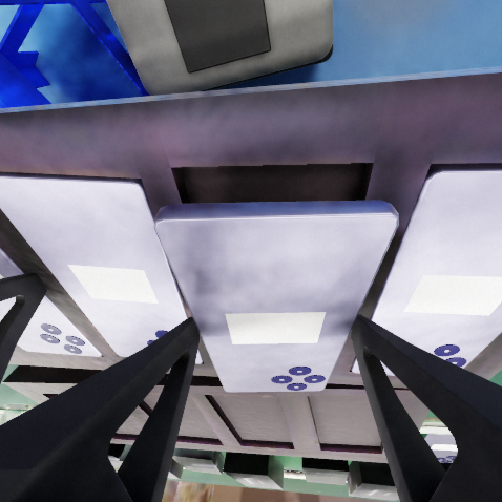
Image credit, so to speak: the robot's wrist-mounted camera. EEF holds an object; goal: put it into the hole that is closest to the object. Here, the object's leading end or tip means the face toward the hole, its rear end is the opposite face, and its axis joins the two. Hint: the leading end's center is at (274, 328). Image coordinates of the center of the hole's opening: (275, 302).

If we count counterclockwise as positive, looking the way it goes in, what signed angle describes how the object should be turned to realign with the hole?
2.4°
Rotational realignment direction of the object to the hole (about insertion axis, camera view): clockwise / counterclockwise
counterclockwise
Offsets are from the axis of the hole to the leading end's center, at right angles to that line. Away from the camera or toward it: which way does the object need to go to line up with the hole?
toward
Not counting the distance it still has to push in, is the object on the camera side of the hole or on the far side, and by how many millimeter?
On the far side, 3.1 mm.
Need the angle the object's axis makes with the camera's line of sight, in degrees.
61.2°
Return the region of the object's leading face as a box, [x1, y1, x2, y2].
[156, 197, 395, 380]
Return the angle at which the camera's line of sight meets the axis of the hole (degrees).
51.6°
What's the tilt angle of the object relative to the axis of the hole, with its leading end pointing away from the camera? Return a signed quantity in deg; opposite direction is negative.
-3.6
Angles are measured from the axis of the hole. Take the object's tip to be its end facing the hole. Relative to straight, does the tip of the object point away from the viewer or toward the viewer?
toward
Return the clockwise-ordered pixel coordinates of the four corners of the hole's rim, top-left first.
(169, 166), (375, 161), (327, 369), (231, 363)
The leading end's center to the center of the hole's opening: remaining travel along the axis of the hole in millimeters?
15.0 mm
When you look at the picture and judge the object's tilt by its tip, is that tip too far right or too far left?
The tip is too far left.
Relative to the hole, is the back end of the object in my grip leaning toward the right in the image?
Yes
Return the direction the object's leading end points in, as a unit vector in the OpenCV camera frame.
[-0.01, -0.69, 0.73]
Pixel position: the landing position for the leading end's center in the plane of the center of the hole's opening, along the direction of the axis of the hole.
(276, 306)
